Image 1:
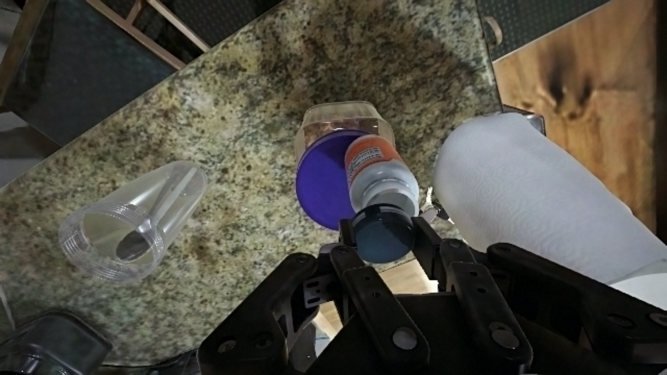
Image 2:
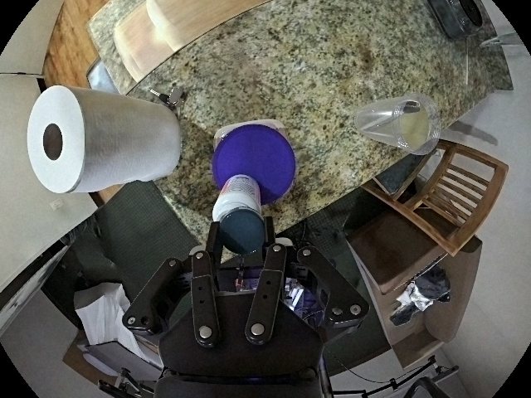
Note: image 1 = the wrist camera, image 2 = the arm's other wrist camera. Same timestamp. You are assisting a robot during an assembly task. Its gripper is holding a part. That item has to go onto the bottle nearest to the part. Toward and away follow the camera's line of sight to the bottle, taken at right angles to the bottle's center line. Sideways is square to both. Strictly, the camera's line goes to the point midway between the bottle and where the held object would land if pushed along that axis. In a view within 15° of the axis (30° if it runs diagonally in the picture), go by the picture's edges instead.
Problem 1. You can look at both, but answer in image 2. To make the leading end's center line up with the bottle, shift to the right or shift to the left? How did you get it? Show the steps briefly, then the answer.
Leading end at (243, 228), bottle at (234, 227)
Gap along the axis ≈ 10.1 mm
Pushed straight on, it lands at (244, 222)
Its miss has a component of 8.9 px to the right
Scale that way ≈ 1.1 px/mm
Offset = 8.9 / 1.1 = 8.1 mm
So: Left

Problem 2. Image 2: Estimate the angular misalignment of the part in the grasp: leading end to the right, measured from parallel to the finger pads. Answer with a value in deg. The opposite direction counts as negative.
0

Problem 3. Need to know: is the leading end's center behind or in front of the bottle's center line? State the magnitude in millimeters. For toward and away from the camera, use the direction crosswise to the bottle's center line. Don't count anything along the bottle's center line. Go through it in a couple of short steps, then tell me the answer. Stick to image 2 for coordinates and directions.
Image 2: leading end at (243, 228), bottle at (234, 227)
Image 1: leading end at (379, 227), bottle at (391, 213)
Let g be the gap along the axis, d the offset away from image 2's camera, and s the offset to the right in image 2
s ≈ 8.1 mm
In image 2 it looks -0.6 mm out along the axis: 0.48 g + 0.88 d - 0.04 s = -0.6
In image 1 it looks 5.6 mm out along the axis: 0.56 g - 0.66 d - 0.5 s = 5.6
Solving: g = 10.3 mm, d = -5.9 mm
So: In front, 5.9 mm

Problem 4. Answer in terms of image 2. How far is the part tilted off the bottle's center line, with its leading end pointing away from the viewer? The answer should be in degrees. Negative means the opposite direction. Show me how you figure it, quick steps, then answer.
If it were straight, the part would be seen about 28° from end-on
It's seen about 20° from end-on
Its tail end leans 28 - 20 = 8° toward the viewer, so its leading end points away from the viewer
So: 8
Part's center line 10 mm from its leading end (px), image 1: (382, 238)
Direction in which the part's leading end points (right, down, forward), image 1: [-0.04, -0.57, 0.82]
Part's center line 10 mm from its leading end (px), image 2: (242, 232)
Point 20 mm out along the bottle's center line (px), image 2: (232, 238)
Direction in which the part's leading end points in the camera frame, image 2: [-0.02, -0.20, 0.98]
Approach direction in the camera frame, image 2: [-0.05, -0.35, 0.94]
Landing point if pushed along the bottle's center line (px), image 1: (377, 218)
